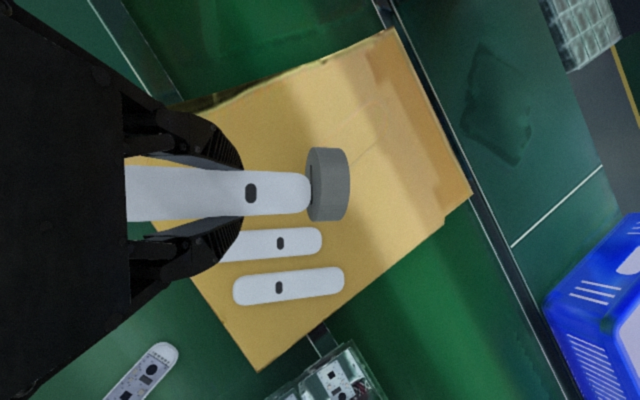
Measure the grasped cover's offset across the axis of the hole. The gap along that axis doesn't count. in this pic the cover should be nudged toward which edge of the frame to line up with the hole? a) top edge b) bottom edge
a

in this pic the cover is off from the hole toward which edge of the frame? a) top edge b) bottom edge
b

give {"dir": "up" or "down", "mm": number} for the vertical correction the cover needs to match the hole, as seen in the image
{"dir": "up", "mm": 8.2}

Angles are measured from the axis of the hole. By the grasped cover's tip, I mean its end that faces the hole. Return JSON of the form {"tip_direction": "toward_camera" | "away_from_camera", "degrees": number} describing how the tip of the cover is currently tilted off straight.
{"tip_direction": "away_from_camera", "degrees": 15}

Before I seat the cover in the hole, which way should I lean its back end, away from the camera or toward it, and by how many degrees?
Away from the camera, by 15 degrees.

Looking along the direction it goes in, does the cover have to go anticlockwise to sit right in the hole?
Yes
